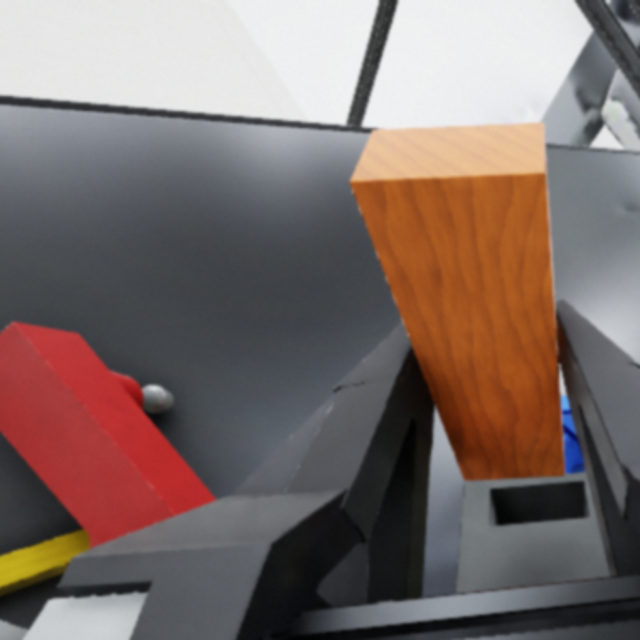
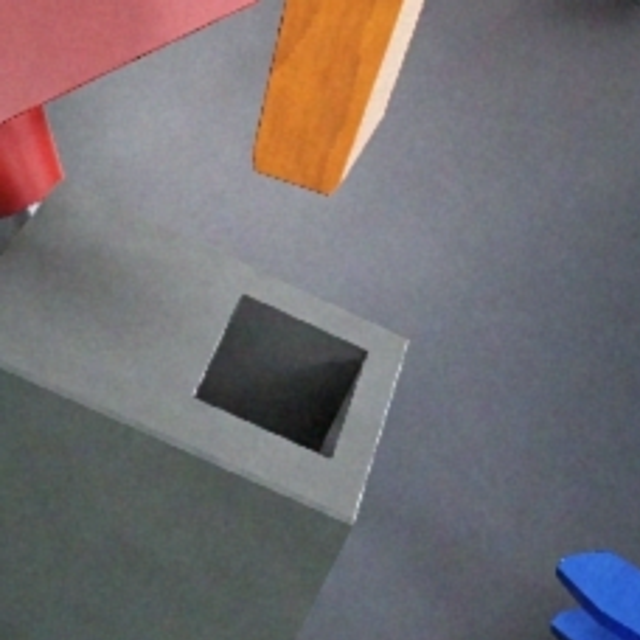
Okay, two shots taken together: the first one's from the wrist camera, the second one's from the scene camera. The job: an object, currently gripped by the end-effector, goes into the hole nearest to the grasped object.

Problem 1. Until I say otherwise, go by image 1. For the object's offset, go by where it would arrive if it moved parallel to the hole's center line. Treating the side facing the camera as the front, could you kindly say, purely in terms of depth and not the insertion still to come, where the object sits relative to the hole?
In front of it
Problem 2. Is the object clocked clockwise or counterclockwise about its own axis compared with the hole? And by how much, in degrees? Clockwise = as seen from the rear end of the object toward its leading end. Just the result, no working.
Clockwise, 3°
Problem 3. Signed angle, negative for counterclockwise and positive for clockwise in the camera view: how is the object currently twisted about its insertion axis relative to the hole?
3°
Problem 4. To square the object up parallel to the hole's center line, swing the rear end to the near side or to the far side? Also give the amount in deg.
Far side, 9°
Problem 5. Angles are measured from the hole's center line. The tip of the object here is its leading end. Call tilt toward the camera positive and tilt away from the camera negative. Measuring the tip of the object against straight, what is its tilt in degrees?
-9°
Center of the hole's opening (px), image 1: [538, 502]
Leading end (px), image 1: [515, 466]
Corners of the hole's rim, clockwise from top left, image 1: [490, 488], [584, 480], [589, 517], [488, 526]
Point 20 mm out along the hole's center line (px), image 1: [533, 461]
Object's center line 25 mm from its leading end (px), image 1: [504, 409]
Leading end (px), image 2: [316, 148]
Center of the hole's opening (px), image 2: [285, 372]
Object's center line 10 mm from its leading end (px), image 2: [338, 72]
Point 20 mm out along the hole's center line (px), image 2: [351, 234]
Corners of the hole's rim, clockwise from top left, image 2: [242, 292], [368, 350], [331, 460], [191, 396]
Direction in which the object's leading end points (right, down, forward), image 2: [-0.32, 0.88, 0.36]
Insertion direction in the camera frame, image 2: [-0.45, 0.82, 0.35]
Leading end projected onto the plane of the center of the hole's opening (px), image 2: [231, 329]
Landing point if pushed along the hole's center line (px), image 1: [524, 521]
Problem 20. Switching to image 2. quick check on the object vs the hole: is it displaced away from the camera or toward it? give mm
away from the camera, 5.1 mm
